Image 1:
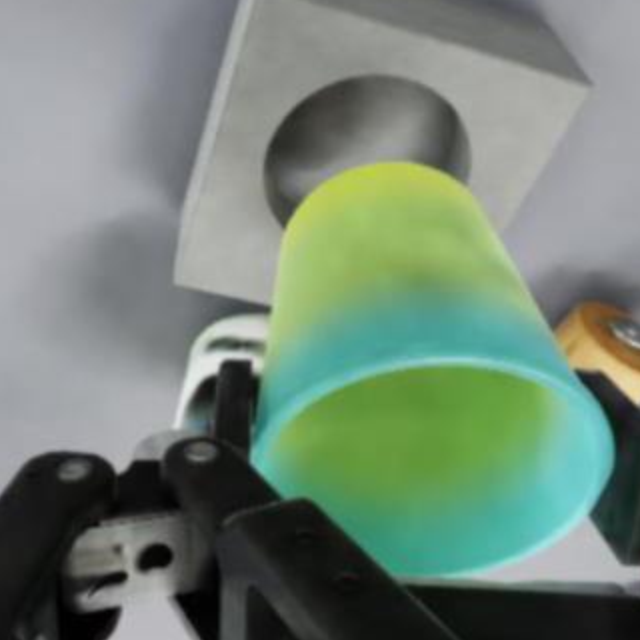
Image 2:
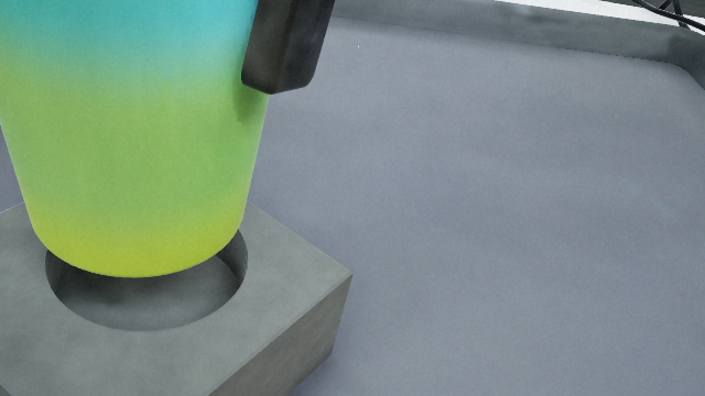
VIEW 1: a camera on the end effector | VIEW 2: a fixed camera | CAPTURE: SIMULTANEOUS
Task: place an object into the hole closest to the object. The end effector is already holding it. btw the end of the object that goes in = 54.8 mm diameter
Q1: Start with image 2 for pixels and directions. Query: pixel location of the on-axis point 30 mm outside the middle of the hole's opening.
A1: [150, 172]
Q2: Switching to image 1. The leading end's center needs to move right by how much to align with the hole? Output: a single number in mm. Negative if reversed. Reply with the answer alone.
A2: -0.3
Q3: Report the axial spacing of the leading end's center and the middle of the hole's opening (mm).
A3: 23.9 mm
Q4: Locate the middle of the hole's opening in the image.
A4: [366, 175]
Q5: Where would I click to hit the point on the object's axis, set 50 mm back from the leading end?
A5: [406, 389]
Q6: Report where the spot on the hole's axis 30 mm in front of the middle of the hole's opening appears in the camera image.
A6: [379, 239]
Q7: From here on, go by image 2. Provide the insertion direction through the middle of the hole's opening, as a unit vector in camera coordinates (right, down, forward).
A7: [-0.18, 0.76, 0.62]
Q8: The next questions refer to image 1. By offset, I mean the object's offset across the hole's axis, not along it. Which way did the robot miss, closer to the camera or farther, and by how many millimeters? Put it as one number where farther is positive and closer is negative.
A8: +7.7 mm
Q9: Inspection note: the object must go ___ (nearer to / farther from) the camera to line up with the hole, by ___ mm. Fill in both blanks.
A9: Nearer to, 7.7 mm
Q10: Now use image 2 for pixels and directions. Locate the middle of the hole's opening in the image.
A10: [150, 254]
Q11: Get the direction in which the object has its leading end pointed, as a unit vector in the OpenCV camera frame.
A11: [-0.17, 0.77, 0.62]
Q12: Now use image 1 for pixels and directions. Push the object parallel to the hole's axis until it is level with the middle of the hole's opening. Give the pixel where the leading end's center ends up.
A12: [372, 198]
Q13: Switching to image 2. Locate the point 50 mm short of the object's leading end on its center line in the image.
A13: [135, 28]
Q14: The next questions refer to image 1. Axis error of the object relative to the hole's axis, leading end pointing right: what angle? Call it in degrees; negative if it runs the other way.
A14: 1
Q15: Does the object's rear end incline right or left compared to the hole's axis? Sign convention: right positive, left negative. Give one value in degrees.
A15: -1
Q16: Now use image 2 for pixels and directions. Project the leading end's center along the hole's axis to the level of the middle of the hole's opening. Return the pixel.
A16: [142, 273]
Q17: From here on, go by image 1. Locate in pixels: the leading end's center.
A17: [382, 249]
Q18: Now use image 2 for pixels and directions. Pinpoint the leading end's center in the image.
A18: [141, 209]
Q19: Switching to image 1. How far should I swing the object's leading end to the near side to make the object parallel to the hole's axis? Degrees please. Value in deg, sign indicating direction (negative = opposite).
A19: 1
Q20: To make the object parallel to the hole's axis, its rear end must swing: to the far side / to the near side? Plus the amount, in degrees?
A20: Far side, 1 degree
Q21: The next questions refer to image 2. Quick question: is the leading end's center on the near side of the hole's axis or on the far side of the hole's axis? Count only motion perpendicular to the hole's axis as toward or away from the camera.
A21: Near side
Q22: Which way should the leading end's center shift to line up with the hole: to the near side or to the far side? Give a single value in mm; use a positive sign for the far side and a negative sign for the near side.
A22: 7.4
